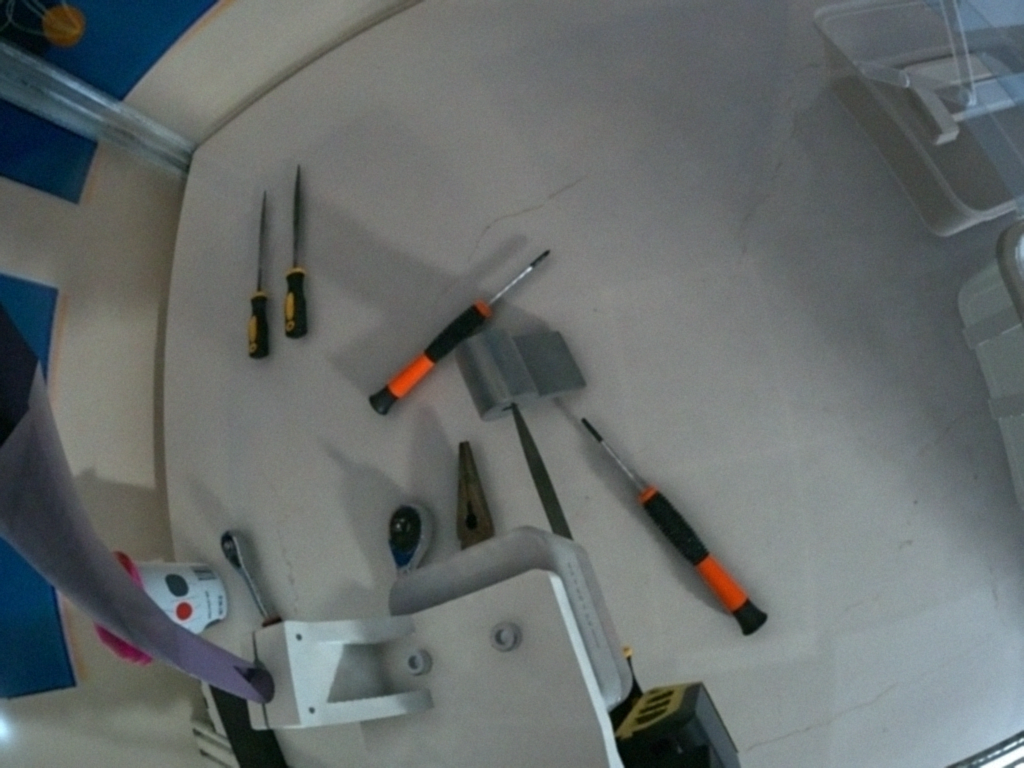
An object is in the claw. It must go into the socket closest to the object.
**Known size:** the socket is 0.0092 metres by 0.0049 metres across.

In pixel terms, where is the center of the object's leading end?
x=512, y=402

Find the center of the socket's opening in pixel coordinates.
x=510, y=407

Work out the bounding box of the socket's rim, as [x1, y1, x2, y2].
[500, 403, 520, 411]

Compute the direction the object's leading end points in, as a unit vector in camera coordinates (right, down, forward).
[-0.32, -0.84, 0.43]

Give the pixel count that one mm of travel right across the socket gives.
2.1

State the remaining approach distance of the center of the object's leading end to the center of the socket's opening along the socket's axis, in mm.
2.3 mm

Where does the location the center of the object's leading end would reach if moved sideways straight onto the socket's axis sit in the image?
x=512, y=411

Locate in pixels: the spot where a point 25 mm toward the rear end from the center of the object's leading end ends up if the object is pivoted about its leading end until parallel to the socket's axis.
x=536, y=453

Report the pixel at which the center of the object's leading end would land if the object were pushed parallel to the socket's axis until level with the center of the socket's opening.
x=510, y=398

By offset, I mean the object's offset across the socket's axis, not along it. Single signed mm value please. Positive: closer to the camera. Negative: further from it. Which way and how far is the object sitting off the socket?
15.2

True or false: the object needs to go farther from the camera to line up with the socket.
True

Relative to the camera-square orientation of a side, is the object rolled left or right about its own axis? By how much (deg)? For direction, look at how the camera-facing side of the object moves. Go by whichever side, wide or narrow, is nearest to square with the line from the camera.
Hard to tell from this view: somewhere between 8 degrees right and 42 degrees right. I'd look again from closer, or from another side.

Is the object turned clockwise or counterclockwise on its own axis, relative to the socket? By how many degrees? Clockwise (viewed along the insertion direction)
Hard to tell from this view: probably between 20 degrees clockwise and 13 degrees counterclockwise. I'd look again from closer, or from another side.

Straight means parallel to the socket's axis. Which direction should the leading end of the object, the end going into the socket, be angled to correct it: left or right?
left

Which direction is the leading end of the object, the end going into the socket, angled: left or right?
right

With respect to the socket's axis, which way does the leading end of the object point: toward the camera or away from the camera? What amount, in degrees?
9 degrees away

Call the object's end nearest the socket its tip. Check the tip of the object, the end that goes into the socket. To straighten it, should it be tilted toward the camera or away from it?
Toward the camera
